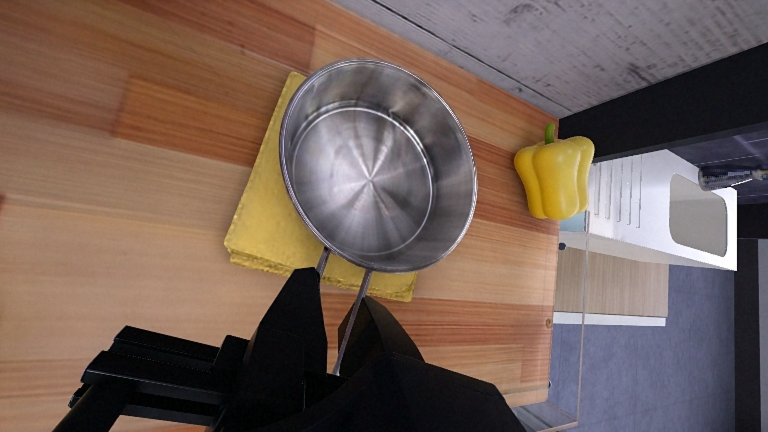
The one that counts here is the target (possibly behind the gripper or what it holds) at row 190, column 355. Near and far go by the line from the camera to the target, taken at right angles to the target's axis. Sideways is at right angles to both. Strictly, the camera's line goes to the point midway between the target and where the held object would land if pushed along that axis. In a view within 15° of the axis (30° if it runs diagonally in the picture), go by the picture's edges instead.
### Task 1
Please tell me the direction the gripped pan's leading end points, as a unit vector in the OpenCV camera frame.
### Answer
[-0.46, 0.16, 0.88]
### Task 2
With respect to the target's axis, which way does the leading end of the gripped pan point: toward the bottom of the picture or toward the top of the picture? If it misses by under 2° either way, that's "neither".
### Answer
Down
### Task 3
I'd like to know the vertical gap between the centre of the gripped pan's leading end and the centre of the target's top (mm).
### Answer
8.8 mm
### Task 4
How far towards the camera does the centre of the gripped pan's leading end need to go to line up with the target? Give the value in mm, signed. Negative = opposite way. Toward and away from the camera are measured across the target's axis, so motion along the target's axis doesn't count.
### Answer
7.4
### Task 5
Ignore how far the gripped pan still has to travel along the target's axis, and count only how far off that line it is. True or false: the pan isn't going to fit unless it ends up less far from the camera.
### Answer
True
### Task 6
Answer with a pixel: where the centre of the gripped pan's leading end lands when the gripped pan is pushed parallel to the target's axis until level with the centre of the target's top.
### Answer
(364, 182)
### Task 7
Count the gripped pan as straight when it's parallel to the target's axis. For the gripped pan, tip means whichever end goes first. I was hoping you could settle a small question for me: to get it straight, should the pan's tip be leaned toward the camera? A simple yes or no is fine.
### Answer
No
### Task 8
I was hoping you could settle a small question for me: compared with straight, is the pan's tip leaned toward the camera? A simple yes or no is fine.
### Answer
Yes
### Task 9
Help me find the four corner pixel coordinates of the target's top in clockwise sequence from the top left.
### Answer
(290, 65), (448, 149), (410, 297), (218, 252)
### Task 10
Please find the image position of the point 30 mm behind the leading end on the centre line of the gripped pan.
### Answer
(397, 161)
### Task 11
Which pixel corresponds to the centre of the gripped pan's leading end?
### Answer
(370, 179)
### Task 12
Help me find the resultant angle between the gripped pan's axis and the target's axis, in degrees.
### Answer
7°
